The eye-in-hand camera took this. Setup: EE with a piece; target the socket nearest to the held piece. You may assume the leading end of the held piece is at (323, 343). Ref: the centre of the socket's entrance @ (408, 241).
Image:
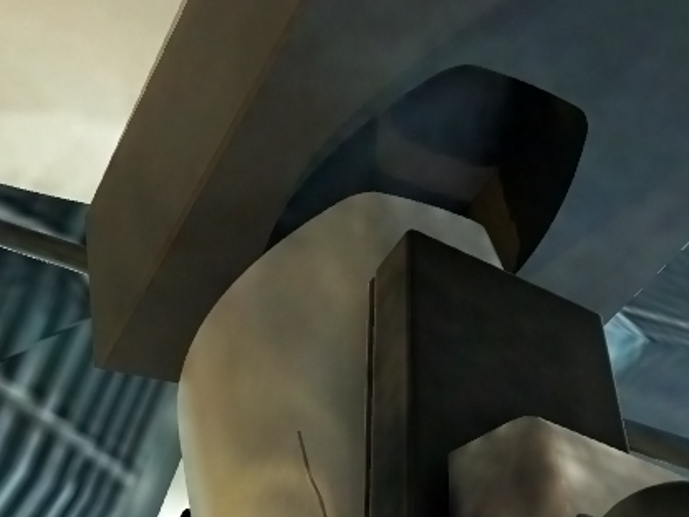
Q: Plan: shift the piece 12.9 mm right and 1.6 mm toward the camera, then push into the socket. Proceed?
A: Yes. It's already straight, so go ahead.
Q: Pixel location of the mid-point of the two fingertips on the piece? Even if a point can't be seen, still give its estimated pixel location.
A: (353, 425)
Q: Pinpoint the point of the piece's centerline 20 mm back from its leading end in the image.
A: (360, 490)
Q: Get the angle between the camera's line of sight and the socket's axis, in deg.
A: 47°
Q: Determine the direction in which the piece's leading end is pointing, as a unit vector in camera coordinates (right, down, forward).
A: [-0.18, -0.77, 0.61]
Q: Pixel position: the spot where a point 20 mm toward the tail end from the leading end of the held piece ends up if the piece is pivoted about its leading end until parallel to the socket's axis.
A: (359, 489)
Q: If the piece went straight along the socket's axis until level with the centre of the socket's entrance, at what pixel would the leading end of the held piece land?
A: (308, 281)
